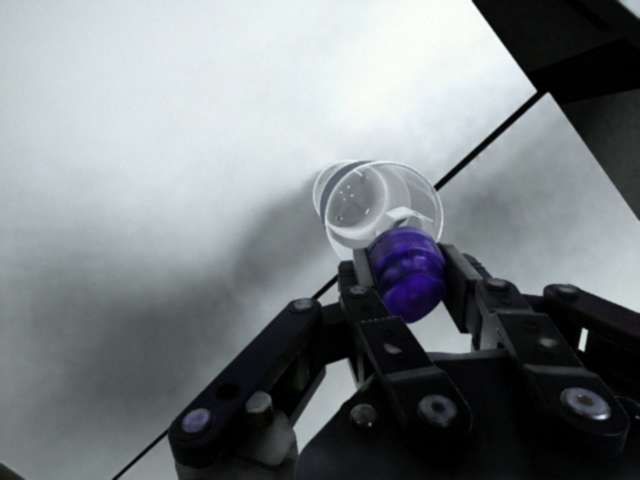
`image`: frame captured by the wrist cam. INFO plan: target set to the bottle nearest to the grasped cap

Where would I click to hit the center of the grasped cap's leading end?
(401, 258)
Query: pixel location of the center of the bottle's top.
(411, 239)
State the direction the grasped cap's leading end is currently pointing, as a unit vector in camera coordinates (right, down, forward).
[0.01, -0.49, 0.87]
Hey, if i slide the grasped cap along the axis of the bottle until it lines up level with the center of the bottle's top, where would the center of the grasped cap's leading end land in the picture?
(392, 250)
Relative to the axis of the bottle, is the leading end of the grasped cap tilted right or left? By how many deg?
Right, 4.2°
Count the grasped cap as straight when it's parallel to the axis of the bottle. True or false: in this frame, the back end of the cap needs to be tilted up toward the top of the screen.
True
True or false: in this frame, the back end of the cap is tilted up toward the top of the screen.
False
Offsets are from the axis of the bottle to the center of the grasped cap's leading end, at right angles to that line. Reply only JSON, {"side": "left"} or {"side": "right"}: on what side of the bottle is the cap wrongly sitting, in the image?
{"side": "left"}
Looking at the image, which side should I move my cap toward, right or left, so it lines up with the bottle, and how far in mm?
Right, 8.9 mm
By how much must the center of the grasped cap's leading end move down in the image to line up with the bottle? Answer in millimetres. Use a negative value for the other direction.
-4.9
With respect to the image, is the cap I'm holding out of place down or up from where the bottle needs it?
down
